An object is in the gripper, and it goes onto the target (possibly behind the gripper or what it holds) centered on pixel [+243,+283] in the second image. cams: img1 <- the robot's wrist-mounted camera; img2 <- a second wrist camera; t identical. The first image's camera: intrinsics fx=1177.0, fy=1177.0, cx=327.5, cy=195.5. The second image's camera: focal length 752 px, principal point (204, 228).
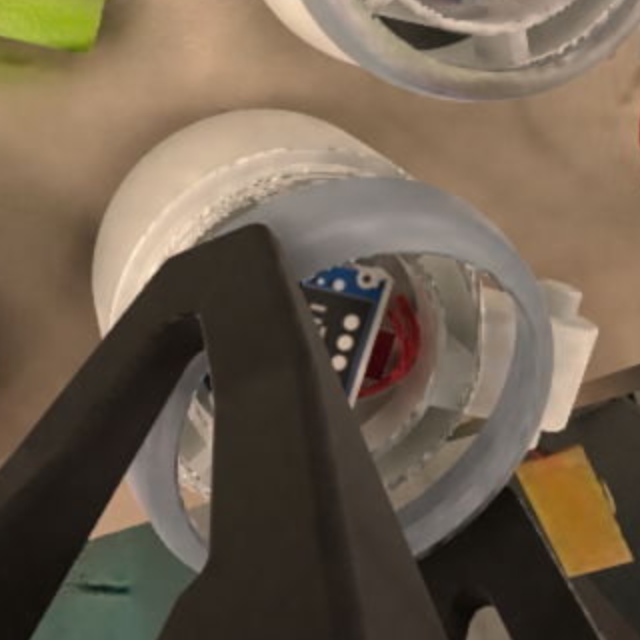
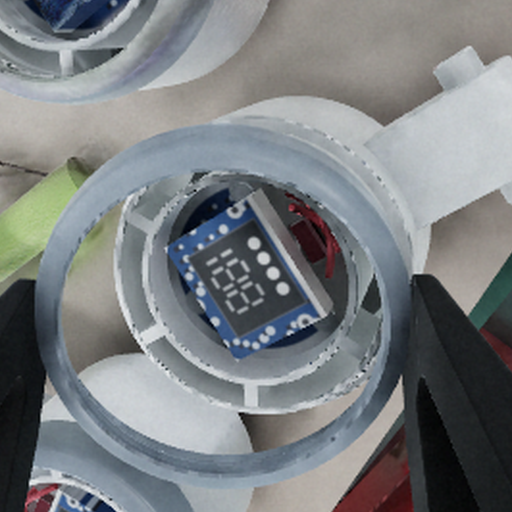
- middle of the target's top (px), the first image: (316, 354)
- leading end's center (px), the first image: (332, 378)
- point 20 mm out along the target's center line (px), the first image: (352, 405)
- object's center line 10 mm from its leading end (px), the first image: (362, 421)
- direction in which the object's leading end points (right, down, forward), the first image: [-0.38, -0.42, 0.82]
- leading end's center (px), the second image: (222, 303)
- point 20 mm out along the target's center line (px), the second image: (206, 323)
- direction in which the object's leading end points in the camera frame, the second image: [0.06, -0.28, 0.96]
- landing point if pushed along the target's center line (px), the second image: (241, 283)
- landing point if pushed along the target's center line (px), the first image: (313, 352)
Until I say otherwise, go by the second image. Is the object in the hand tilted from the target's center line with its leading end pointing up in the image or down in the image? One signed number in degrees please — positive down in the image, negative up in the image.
-1.2
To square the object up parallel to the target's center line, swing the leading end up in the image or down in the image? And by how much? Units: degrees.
down, 1.2°
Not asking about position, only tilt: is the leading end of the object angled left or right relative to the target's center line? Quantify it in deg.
left, 16.3°
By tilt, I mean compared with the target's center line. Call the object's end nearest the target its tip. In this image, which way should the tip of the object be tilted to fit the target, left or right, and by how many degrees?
Right, 16.3 degrees
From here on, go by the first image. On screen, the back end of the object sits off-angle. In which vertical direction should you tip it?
Up
